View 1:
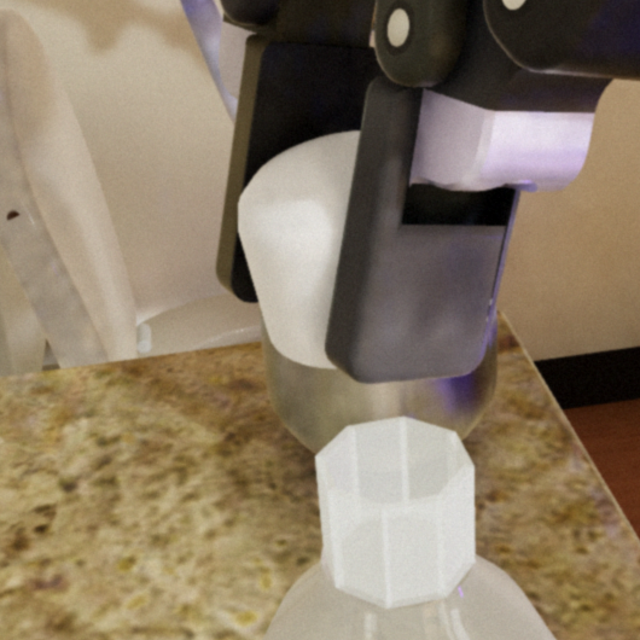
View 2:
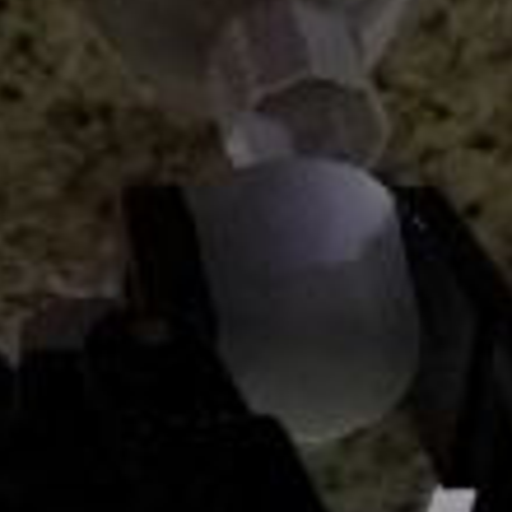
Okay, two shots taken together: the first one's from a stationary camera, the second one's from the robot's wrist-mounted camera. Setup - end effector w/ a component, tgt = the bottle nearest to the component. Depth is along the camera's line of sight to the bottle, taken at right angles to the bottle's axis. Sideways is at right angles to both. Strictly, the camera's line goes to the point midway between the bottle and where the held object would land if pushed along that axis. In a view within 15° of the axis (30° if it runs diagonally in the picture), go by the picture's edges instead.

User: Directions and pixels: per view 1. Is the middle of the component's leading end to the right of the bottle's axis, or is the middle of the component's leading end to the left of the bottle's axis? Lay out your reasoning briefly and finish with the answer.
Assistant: Leading end at (365, 309), bottle at (392, 460)
Gap along the axis ≈ 21.5 mm
Pushed straight on, it lands at (372, 434)
Its miss has a component of 18.5 px to the left
Scale that way ≈ 6.73 px/mm
Offset = 18.5 / 6.73 = 2.7 mm
Answer: Left
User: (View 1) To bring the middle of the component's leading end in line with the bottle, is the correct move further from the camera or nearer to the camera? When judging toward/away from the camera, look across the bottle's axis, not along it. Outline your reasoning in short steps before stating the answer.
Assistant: View 1: leading end at (365, 309), bottle at (392, 460)
View 2: leading end at (284, 236), bottle at (309, 139)
Let g be the gap along the axis, d the offset away from view 1's camera, and s the offset to the right in view 1
s ≈ -2.8 mm
In view 1 it looks 21.6 mm out along the axis: 0.81 g + 0.59 d + 0.01 s = 21.6
In view 2 it looks 10.3 mm out along the axis: 0.62 g - 0.62 d - 0.48 s = 10.3
Solving: g = 21.5 mm, d = 7.1 mm
Answer: Nearer
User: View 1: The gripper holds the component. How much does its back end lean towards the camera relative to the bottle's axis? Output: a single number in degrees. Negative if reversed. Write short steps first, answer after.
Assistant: If it were straight, the component would be seen about 61° from end-on
It's seen about 58° from end-on
Its back end leans 61 - 58 = 3° nearer to the camera, so its leading end points further from the camera
Answer: 3
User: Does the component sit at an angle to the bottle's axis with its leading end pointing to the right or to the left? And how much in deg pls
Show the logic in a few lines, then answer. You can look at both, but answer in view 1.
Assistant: Leading end at (365, 309)
20 mm back along its center line: (334, 186)
If it were straight, that would be at (357, 179)
The difference has a component of 22.8 px to the left
At about 7.49 px/mm, that's 22.8 / 7.49 = 3.0 mm
Its back end leans asin(3.0 / 20) = 9° that way, so its leading end points to the right
Answer: Right, 9°
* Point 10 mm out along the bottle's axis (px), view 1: (389, 403)
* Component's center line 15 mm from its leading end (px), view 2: (299, 335)
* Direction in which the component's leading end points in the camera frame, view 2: [0.02, -0.70, 0.71]
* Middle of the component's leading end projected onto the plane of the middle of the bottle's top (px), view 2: (256, 132)
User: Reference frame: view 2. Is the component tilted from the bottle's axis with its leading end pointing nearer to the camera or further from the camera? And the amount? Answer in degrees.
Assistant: Nearer, 8°
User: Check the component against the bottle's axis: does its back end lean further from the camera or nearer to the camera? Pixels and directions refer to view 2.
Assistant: Further
